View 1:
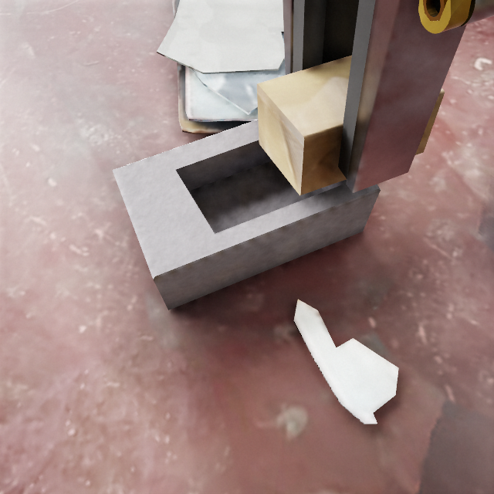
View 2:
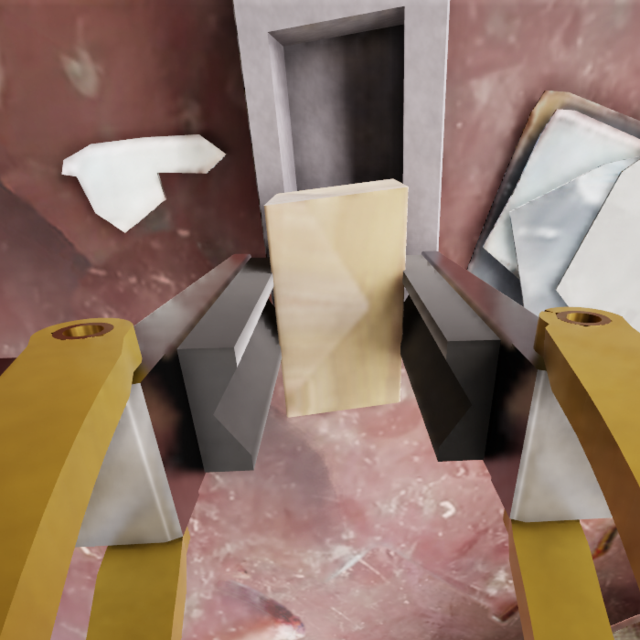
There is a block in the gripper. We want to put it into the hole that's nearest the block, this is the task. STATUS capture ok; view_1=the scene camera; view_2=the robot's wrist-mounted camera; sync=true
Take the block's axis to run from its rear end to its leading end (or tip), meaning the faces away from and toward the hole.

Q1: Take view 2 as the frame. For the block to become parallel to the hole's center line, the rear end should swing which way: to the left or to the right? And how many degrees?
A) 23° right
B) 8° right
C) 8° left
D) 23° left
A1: C
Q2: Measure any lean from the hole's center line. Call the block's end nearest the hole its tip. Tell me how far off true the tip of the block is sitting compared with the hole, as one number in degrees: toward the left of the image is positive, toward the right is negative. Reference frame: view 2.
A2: 8°
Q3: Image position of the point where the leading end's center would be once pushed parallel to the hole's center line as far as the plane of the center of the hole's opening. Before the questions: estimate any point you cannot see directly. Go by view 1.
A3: (338, 153)
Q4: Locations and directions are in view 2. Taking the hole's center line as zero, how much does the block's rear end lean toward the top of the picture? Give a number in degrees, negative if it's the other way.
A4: -1
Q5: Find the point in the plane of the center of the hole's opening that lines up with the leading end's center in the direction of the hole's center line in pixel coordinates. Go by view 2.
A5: (339, 283)
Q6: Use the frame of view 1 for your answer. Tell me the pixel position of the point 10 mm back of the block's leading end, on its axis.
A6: (342, 128)
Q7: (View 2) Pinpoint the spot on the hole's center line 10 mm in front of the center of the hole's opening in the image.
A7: (336, 152)
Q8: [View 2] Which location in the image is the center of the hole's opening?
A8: (341, 152)
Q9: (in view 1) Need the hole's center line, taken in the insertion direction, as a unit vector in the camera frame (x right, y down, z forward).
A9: [0.01, 0.44, 0.90]
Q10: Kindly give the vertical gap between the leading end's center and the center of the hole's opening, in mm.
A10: 3 mm
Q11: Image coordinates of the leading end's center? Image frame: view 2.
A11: (338, 285)
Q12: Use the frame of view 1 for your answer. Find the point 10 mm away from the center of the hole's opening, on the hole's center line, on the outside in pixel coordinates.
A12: (258, 160)
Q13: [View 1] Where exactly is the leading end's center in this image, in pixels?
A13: (339, 148)
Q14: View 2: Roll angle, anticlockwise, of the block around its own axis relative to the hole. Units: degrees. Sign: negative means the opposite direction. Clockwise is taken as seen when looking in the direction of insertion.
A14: -1
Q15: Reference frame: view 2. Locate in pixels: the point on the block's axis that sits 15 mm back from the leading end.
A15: (339, 300)
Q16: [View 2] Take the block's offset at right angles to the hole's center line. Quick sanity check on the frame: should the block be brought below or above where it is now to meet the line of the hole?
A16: Above
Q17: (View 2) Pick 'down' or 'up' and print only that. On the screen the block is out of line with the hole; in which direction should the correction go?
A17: up
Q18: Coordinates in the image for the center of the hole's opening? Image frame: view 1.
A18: (258, 176)
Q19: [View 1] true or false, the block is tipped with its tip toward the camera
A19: true
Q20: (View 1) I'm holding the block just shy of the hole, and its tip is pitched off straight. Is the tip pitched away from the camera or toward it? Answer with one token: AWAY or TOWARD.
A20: TOWARD
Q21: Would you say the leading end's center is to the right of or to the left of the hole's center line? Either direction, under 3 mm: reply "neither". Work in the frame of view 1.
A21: Right
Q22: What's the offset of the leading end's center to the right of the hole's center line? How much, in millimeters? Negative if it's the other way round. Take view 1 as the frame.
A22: 29
